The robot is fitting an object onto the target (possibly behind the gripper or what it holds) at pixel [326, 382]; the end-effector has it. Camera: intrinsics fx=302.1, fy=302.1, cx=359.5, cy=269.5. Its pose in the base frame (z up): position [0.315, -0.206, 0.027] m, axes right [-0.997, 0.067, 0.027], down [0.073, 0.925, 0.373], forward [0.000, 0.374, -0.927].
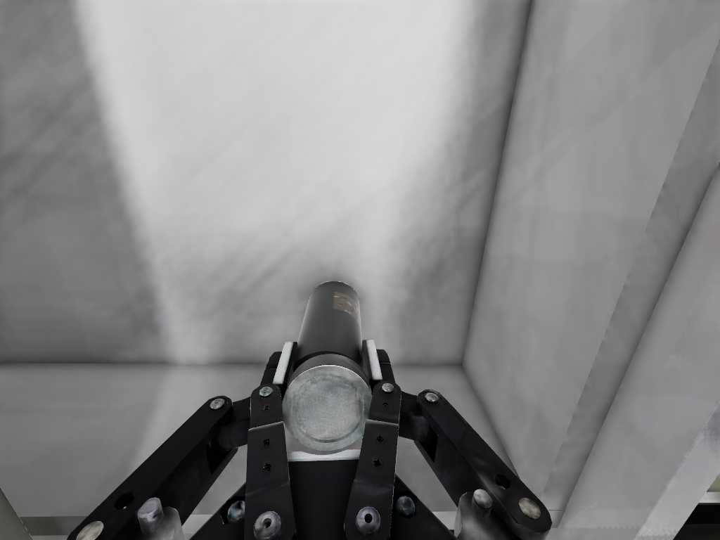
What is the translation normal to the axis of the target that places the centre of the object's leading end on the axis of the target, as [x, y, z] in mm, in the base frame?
[2.7, 4.4, 0.0]

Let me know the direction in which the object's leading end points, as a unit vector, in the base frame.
[0.04, 0.26, -0.97]

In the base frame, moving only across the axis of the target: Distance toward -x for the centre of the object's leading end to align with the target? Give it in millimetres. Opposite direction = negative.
-2.7

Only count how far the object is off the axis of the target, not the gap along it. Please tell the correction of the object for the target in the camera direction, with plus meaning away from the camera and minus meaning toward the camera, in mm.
+4.8 mm

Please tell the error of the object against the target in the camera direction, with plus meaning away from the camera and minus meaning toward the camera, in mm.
-4.8 mm

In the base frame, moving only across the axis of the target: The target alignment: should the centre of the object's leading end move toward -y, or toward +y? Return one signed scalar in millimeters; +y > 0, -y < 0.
4.4

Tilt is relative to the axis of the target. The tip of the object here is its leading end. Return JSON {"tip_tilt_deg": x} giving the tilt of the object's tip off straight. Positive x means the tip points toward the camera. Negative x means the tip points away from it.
{"tip_tilt_deg": -15}

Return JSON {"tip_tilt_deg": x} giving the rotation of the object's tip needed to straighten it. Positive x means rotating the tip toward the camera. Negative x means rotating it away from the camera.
{"tip_tilt_deg": 15}
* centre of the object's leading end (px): (329,393)
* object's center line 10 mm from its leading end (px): (328,405)
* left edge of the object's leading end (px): (286,390)
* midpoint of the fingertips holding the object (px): (331,352)
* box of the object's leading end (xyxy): [287, 354, 370, 432]
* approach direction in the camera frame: [-0.03, -0.37, 0.93]
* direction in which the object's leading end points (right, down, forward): [-0.05, -0.12, 0.99]
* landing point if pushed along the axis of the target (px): (330,375)
